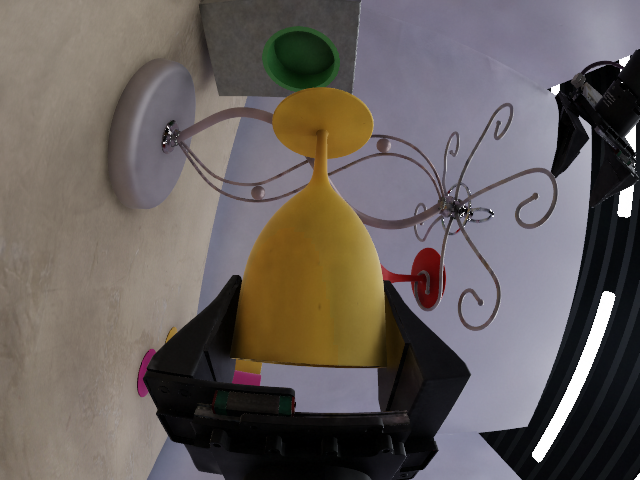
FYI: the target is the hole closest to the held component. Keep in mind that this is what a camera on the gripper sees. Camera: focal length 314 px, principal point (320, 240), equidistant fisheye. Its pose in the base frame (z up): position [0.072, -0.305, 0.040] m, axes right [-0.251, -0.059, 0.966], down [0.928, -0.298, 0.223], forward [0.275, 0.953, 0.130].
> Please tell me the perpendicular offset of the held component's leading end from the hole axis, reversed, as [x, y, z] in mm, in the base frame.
[22.4, 21.6, -37.8]

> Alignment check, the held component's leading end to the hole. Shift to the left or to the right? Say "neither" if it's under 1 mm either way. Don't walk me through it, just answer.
left

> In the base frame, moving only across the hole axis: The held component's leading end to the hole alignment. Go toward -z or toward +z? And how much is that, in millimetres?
37.8 mm -z

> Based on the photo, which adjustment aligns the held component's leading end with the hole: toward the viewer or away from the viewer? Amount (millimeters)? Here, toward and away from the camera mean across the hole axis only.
32.6 mm away

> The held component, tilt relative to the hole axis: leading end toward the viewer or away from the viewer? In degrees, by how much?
4.8° toward

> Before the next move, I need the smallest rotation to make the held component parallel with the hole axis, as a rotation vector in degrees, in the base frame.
[4, 4, -5]

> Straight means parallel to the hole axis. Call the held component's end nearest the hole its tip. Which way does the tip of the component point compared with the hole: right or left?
Left

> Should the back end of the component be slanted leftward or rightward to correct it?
It should be slanted leftward.

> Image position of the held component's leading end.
(322, 124)

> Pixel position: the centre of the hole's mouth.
(300, 61)

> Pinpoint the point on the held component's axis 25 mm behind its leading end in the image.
(321, 149)

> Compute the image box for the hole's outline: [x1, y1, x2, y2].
[267, 31, 334, 88]

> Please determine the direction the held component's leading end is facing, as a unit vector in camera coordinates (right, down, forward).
[0.05, -0.91, 0.40]

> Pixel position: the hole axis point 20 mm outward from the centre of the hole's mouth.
(297, 69)

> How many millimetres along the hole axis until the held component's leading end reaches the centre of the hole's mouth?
143.2 mm

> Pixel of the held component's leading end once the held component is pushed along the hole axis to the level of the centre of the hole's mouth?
(339, 46)

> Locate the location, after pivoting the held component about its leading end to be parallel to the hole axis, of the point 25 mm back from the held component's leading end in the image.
(318, 147)
